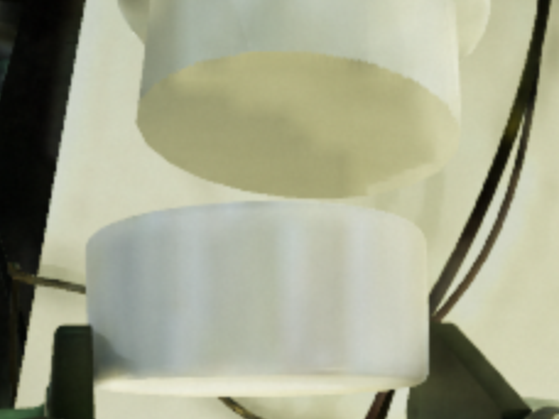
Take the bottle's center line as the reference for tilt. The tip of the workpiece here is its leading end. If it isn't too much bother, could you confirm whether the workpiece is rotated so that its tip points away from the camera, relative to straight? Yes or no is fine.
No

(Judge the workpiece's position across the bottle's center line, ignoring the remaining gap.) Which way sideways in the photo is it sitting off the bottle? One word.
left

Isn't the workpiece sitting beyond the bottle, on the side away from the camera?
Yes

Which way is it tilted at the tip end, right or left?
left
